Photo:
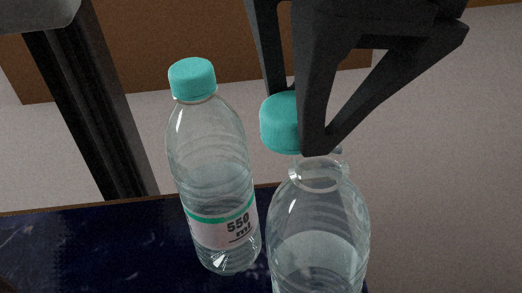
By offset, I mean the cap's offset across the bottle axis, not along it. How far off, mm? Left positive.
13.2 mm
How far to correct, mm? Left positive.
-13.2 mm
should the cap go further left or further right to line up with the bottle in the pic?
further right
